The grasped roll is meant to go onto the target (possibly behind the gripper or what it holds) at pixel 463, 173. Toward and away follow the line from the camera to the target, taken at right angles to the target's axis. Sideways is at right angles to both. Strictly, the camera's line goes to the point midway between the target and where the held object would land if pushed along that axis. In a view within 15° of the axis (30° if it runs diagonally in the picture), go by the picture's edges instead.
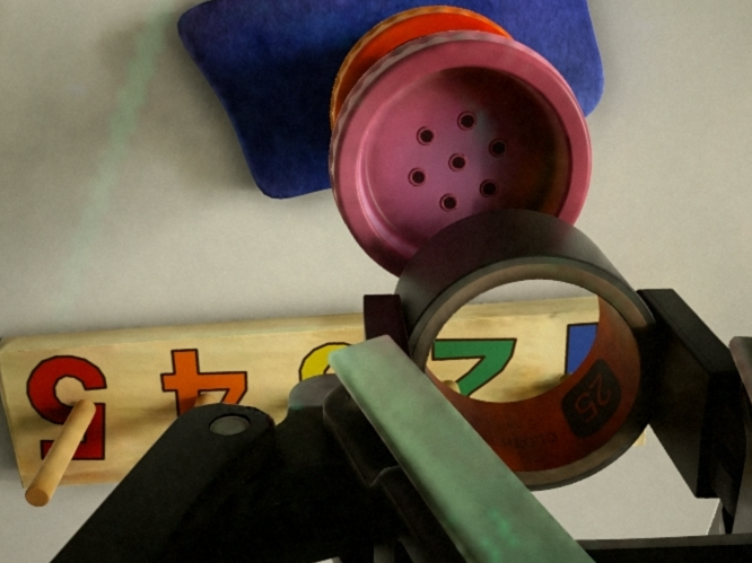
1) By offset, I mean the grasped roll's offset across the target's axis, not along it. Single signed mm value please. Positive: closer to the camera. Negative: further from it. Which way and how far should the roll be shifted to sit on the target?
30.3
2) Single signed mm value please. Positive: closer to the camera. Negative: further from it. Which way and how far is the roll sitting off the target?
-30.3
